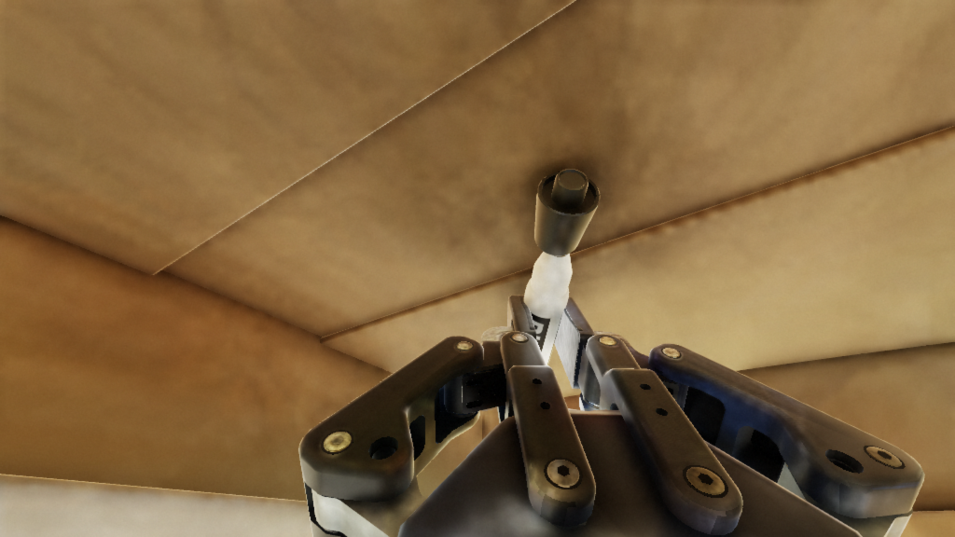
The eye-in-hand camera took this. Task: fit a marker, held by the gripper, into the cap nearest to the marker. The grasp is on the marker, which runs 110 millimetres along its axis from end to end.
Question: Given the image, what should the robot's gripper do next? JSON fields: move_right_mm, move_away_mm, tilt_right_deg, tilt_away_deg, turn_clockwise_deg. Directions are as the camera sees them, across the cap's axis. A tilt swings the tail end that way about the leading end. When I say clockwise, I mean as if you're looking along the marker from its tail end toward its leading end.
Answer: {"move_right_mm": -1.6, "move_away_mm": 1.7, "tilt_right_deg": -1, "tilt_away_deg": 11, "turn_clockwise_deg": 0}
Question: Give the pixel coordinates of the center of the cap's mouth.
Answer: (556, 238)
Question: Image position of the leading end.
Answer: (557, 249)
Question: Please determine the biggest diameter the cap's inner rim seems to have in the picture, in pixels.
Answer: 42 px
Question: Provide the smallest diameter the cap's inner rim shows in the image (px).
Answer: 32 px
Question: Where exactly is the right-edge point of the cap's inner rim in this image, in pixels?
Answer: (576, 244)
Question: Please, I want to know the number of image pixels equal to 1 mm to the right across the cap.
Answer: 2.9
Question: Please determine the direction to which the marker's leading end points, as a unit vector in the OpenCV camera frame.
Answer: [0.04, -0.71, -0.70]
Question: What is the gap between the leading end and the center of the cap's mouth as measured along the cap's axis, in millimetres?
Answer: 3.5 mm
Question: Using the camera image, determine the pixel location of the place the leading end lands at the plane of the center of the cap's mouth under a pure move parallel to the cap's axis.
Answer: (559, 243)
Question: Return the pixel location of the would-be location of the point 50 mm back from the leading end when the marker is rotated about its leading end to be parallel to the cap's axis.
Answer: (539, 314)
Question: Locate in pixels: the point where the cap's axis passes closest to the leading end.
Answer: (554, 244)
